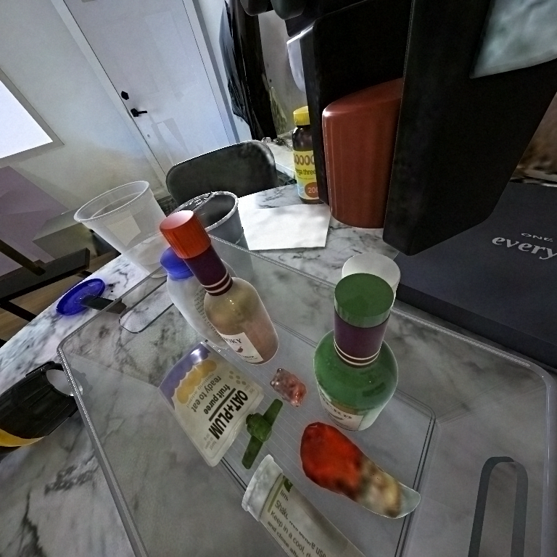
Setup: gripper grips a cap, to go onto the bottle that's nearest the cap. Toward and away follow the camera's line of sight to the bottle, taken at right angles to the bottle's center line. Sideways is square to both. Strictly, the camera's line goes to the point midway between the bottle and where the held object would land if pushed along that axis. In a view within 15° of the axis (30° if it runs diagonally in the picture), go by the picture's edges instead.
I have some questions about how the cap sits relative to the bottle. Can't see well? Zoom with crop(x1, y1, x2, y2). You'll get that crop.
crop(237, 60, 557, 380)
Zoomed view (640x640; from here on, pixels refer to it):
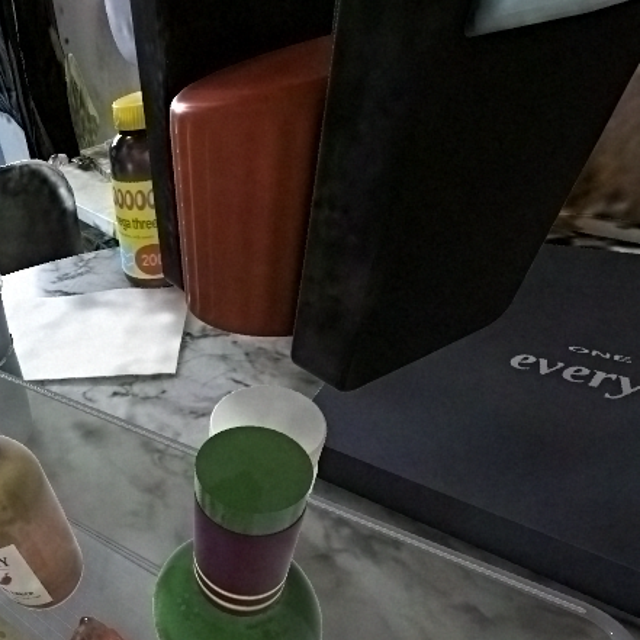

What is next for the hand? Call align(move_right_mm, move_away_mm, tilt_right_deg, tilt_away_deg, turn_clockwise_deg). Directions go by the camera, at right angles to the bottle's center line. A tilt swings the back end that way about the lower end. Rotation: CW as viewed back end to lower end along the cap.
align(-0.5, -1.8, 3, -2, 0)

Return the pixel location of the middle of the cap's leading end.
[281, 284]

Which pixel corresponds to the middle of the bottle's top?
[251, 465]

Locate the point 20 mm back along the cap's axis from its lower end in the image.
[299, 84]

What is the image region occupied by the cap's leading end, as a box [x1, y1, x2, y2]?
[185, 241, 396, 339]

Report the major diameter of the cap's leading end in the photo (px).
212 px

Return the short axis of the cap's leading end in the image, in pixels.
96 px

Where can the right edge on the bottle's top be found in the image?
[314, 475]

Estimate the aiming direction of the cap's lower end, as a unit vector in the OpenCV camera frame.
[0.25, 0.68, 0.69]

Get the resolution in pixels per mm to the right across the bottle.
5.8

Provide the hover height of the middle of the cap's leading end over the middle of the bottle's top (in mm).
35.7 mm

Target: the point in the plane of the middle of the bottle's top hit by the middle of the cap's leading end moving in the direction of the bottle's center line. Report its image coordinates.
[255, 458]
